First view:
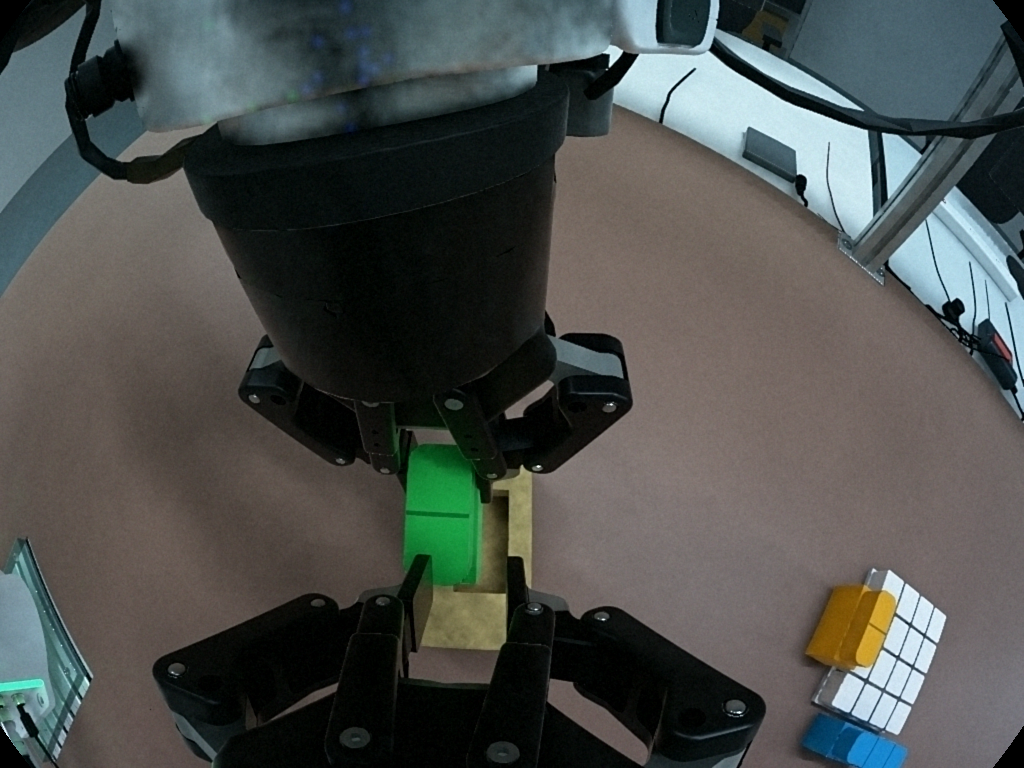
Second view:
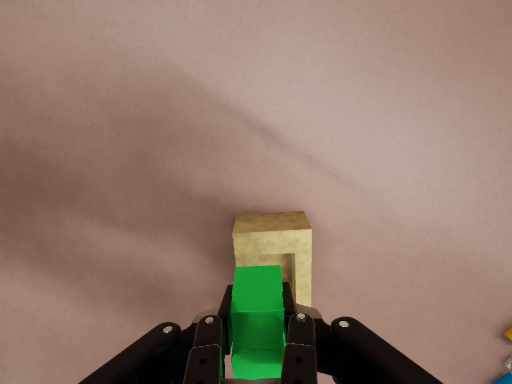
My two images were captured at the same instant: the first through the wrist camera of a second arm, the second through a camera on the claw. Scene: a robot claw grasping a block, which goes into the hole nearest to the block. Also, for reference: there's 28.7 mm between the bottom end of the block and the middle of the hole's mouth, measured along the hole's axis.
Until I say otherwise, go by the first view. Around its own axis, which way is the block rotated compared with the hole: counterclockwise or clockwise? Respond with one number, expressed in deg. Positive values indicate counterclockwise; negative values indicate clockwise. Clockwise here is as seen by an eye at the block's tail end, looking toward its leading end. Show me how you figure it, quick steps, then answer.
Across its leading end, its midline runs from (451, 572) to (455, 457)
Matched to the hole, that would run from (451, 572) to (455, 457)
So it's rolled about 0°
Answer: 0
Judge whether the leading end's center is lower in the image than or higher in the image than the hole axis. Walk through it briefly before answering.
Leading end at (453, 514), hole at (481, 540)
Gap along the axis ≈ 28.7 mm
Pushed straight in, it lands at (458, 519)
Its miss has a component of 21.0 px up in the image
Scale that way ≈ 1.64 px/mm
Offset = 21.0 / 1.64 = 12.8 mm
Answer: Higher
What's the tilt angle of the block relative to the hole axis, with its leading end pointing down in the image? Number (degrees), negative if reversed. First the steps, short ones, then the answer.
Leading end at (453, 514)
50 mm back along its center line: (439, 514)
If it were straight, that would be at (439, 503)
The difference has a component of 11.0 px down in the image
At about 2.32 px/mm, that's 11.0 / 2.32 = 4.7 mm
Its tail end leans asin(4.7 / 50) = 5° that way, so its leading end points up in the image
Answer: -5
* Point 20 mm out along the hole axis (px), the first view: (479, 539)
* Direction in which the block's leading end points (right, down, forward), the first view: [-0.02, 0.30, 0.95]
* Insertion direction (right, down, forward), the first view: [-0.02, 0.39, 0.92]
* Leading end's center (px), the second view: (260, 298)
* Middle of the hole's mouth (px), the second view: (277, 285)
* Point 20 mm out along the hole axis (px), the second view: (279, 302)
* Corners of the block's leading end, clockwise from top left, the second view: (235, 266), (280, 264), (281, 326), (242, 327)
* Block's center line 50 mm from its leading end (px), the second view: (260, 372)
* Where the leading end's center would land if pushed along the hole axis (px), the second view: (260, 273)
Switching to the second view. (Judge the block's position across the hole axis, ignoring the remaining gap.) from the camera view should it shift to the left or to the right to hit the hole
to the right
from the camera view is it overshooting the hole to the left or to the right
to the left
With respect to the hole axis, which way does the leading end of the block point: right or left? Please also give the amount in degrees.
0°
